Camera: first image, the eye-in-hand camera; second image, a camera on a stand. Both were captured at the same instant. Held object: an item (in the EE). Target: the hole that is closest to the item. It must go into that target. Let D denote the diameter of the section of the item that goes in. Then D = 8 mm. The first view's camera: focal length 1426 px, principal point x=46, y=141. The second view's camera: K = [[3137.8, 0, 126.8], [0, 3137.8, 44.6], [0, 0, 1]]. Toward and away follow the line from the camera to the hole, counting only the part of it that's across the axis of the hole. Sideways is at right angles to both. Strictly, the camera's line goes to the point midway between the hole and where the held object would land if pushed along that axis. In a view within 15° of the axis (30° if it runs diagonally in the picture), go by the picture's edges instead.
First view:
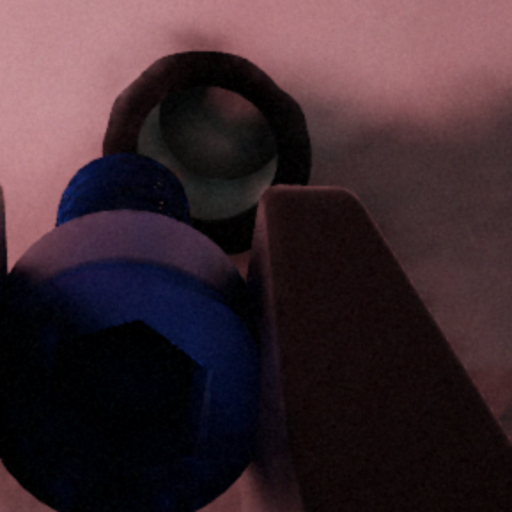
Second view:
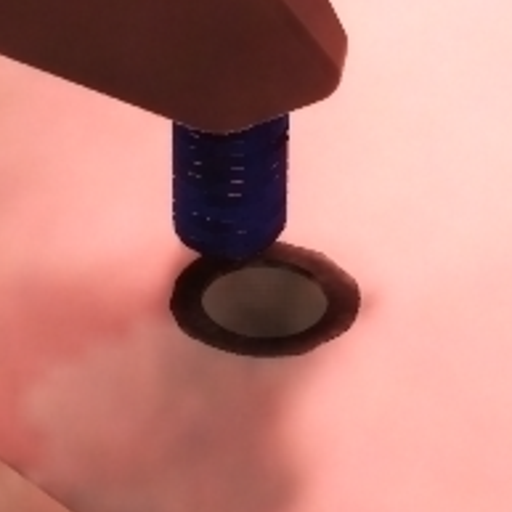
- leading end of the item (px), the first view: x=124, y=213
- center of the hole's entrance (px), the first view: x=205, y=155
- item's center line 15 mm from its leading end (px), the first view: x=124, y=296
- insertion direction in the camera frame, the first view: [0.22, -0.25, 0.94]
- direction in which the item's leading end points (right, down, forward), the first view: [0.05, -0.24, 0.97]
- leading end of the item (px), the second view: x=229, y=220
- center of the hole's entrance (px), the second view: x=264, y=297
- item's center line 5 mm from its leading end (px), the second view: x=230, y=170
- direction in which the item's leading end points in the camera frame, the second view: [0.02, 0.73, 0.69]
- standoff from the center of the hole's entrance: 3 mm
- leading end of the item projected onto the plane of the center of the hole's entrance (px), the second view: x=229, y=252
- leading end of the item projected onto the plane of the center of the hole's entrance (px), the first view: x=131, y=200
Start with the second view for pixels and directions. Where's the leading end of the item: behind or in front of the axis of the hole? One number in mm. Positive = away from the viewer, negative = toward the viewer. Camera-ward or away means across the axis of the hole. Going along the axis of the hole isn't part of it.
5
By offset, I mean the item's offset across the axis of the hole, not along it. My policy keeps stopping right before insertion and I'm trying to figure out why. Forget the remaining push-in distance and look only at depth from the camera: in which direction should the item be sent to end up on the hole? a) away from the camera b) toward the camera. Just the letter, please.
b
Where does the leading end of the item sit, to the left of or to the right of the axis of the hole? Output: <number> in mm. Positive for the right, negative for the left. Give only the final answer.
-3
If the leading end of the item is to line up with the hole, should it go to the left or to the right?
right
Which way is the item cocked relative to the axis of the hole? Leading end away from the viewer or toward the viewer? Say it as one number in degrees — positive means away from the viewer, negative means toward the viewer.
9.8
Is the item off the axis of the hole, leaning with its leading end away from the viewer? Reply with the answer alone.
yes
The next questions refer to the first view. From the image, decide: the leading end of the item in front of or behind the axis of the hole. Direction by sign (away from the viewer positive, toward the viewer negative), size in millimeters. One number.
5
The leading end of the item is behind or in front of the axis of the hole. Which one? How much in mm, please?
5 mm behind
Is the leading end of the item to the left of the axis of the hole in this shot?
yes
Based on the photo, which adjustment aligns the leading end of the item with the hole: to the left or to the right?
right
